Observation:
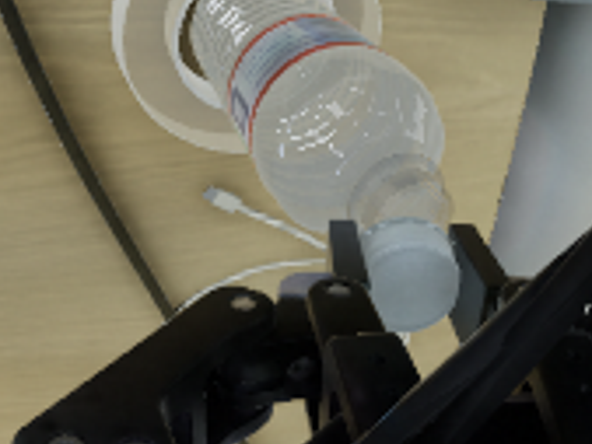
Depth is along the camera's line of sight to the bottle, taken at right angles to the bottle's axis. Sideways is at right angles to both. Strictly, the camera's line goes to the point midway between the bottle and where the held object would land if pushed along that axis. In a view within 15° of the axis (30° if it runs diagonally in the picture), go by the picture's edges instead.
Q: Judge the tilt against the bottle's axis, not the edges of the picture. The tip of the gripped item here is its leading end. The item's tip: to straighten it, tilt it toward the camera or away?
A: Toward, by 16.3°.

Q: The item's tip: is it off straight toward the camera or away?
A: Away, by 16.3°.

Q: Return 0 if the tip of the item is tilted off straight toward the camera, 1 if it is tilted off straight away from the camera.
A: 1

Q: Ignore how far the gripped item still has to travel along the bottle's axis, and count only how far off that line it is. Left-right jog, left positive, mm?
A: -10 mm

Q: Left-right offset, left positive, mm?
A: 10 mm

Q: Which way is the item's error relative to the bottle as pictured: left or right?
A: Left

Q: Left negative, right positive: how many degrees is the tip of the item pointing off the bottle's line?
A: 9.8°

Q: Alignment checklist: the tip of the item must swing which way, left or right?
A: left
